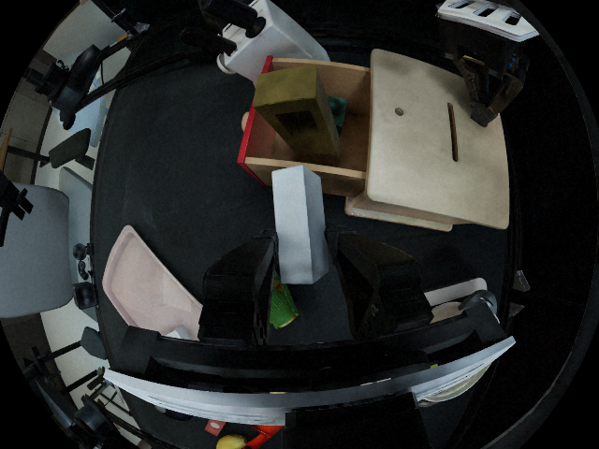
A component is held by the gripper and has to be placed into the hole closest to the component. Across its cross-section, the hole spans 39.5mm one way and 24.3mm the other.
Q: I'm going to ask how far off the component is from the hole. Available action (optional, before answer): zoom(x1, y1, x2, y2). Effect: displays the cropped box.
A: zoom(140, 30, 400, 290)
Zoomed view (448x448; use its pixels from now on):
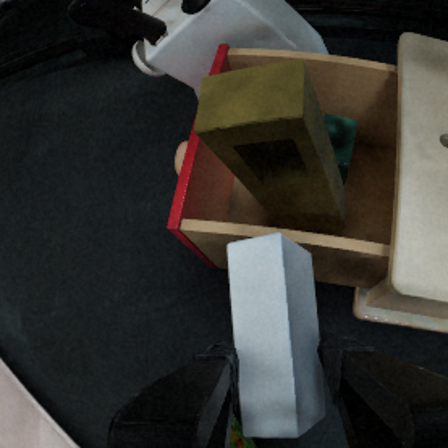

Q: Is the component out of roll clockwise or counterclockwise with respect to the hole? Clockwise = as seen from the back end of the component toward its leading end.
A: Counterclockwise

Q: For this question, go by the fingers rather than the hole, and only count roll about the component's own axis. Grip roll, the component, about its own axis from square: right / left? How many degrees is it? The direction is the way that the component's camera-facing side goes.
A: 26° left

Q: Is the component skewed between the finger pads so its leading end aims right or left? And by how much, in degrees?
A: 4° left

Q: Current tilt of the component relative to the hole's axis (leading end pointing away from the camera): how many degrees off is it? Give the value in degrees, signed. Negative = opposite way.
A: 0

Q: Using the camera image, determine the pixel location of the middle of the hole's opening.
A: (276, 165)

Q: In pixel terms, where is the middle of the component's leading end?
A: (272, 247)

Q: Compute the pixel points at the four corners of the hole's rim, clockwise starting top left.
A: (231, 146), (292, 138), (313, 182), (263, 185)

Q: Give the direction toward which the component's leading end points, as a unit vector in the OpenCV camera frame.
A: [-0.09, -1.00, 0.03]

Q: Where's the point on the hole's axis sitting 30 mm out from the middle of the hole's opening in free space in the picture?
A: (273, 230)

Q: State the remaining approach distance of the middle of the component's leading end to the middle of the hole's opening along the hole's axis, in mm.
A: 37.5 mm

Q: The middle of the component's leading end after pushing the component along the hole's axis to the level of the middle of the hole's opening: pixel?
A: (276, 164)

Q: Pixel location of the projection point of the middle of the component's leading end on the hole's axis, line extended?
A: (272, 248)
